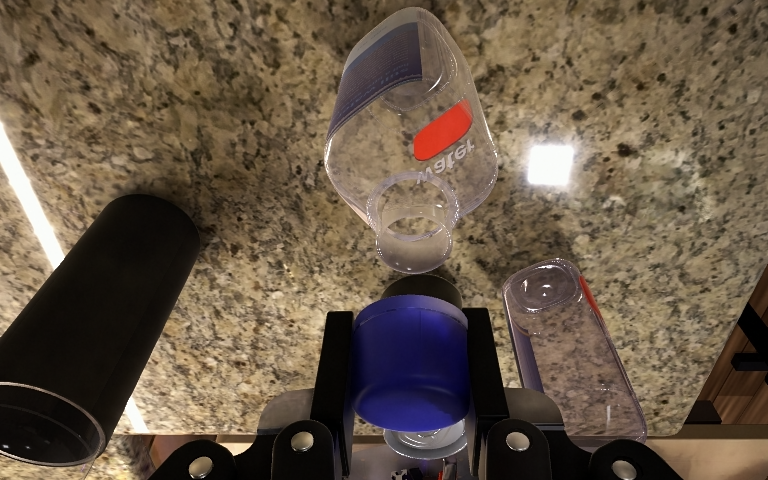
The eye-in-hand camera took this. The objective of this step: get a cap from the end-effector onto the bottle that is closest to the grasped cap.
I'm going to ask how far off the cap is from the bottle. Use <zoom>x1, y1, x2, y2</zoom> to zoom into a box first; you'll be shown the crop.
<zoom>280, 180, 580, 480</zoom>
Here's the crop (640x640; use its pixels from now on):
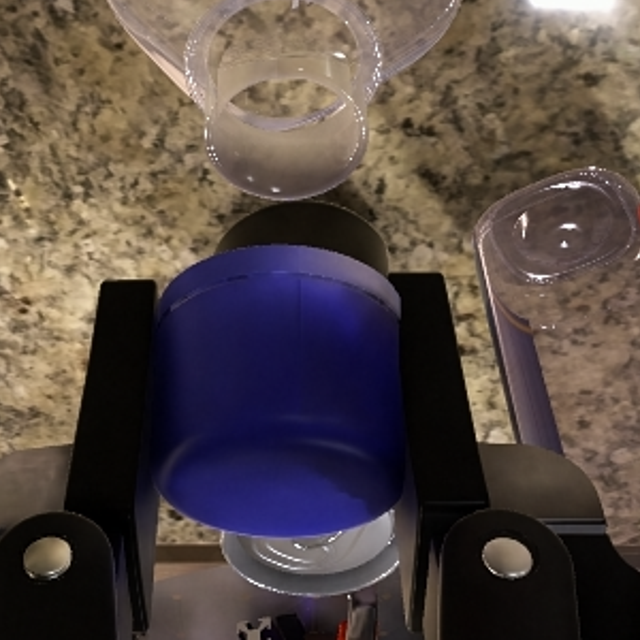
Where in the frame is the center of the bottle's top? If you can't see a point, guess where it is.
(285, 137)
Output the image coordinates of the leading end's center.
(279, 315)
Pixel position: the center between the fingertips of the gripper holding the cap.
(279, 334)
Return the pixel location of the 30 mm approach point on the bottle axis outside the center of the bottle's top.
(291, 275)
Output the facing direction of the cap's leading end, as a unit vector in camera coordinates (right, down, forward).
[0.03, -0.75, 0.67]
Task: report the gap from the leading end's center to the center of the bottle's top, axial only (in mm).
38
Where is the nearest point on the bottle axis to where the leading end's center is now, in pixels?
(293, 317)
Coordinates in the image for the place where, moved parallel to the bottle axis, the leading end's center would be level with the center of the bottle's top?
(274, 134)
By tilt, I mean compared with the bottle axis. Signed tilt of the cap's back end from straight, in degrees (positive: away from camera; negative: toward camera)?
+11.5°
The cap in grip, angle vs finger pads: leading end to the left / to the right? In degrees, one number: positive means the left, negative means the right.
-0.6
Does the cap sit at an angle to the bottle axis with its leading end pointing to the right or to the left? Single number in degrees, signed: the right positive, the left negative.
1.3
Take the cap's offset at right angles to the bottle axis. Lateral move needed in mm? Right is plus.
2 mm
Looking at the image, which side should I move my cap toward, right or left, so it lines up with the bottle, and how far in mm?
Right, 2 mm
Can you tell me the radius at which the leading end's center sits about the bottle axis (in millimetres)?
2
